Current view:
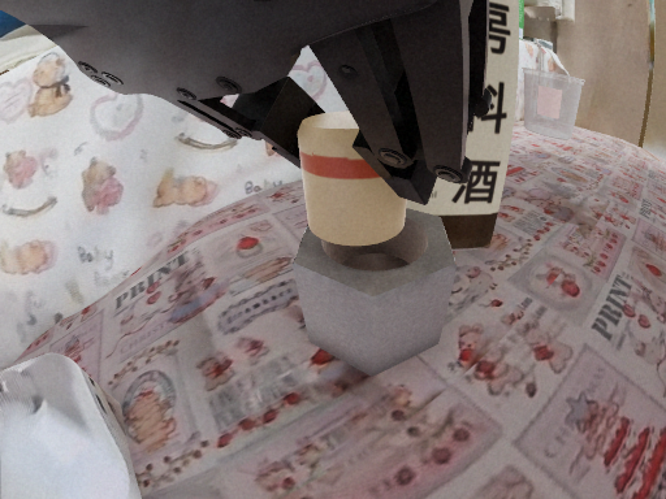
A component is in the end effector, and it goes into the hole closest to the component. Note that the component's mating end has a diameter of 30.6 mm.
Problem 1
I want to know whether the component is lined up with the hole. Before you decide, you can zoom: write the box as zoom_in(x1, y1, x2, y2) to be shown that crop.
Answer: zoom_in(250, 80, 480, 310)
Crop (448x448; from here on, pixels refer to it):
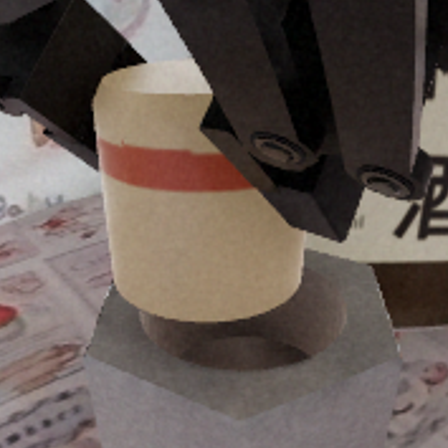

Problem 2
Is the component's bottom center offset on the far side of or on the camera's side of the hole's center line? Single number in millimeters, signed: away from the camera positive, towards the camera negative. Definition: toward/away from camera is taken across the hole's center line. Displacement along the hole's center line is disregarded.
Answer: 1

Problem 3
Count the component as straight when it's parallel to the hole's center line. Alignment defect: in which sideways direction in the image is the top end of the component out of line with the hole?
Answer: Right

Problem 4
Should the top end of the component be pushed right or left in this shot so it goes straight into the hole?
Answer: Left.
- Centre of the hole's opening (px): (243, 305)
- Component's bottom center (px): (207, 269)
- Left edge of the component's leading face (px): (113, 270)
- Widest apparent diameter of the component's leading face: 187 px
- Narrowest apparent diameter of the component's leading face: 93 px
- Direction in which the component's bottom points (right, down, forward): [0.06, 0.82, 0.57]
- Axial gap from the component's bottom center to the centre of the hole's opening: 6 mm
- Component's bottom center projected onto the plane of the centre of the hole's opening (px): (209, 302)
